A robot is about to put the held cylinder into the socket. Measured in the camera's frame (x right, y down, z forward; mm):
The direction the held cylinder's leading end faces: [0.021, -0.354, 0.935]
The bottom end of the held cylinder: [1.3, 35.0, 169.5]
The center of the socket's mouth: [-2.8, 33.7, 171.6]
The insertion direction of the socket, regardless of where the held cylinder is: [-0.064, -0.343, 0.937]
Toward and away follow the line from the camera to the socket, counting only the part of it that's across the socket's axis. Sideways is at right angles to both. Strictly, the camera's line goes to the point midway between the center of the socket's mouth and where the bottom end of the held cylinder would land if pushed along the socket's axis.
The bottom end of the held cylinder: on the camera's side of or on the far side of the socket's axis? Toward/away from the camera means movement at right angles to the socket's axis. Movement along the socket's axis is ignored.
far side

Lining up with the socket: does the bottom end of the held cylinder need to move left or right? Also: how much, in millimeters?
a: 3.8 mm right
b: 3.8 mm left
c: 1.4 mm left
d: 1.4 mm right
b

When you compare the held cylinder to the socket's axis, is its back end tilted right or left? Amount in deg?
left, 5°
